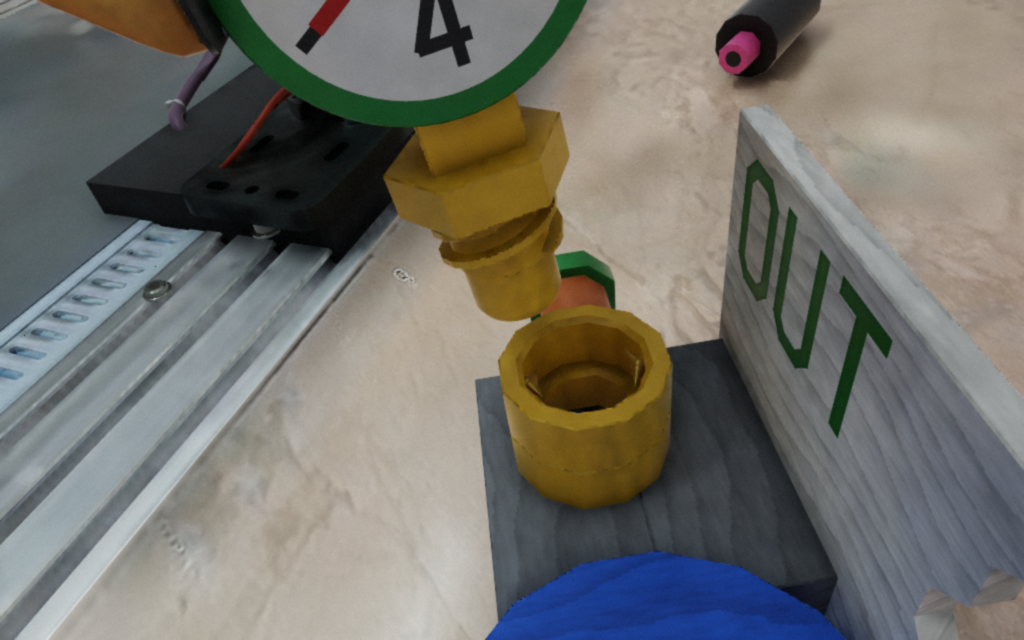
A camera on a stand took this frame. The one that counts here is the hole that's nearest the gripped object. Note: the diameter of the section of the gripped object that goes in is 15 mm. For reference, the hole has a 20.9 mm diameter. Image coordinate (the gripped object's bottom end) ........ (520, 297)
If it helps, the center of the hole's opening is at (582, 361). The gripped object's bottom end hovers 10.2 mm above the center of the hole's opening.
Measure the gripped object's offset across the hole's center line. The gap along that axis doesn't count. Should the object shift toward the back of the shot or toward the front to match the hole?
Toward the front
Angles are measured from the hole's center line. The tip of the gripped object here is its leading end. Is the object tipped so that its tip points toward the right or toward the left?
Its tip points toward the right.
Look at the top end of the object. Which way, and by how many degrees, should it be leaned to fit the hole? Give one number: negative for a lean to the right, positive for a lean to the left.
-7°
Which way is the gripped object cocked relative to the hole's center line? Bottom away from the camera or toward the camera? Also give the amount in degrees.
Toward, 3°
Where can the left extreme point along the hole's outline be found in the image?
(519, 368)
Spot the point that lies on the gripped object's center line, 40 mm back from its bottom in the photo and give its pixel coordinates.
(448, 70)
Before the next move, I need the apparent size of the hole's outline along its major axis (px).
129 px
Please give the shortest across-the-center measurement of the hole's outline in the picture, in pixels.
92 px
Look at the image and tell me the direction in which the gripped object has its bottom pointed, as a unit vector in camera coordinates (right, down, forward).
[0.25, 0.75, 0.61]
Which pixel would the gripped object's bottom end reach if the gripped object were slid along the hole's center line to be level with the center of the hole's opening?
(527, 340)
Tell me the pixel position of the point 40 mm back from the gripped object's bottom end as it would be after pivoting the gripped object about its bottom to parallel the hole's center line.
(485, 69)
